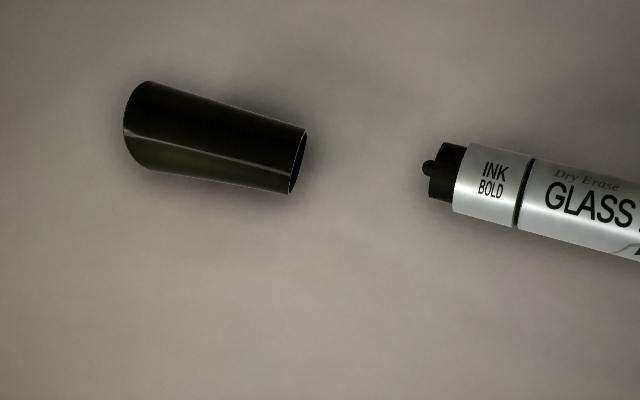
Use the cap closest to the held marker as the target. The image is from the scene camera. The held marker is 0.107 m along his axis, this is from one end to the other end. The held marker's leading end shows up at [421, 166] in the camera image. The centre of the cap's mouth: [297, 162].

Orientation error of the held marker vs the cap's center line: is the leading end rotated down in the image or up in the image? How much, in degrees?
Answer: 0°

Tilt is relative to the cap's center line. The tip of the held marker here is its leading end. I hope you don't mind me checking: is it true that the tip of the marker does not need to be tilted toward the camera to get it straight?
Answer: No
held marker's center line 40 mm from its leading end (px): [601, 212]
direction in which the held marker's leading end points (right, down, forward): [-0.91, -0.26, 0.33]
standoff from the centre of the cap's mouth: 27.7 mm
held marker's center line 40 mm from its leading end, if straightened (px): [594, 212]
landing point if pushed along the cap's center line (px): [305, 134]
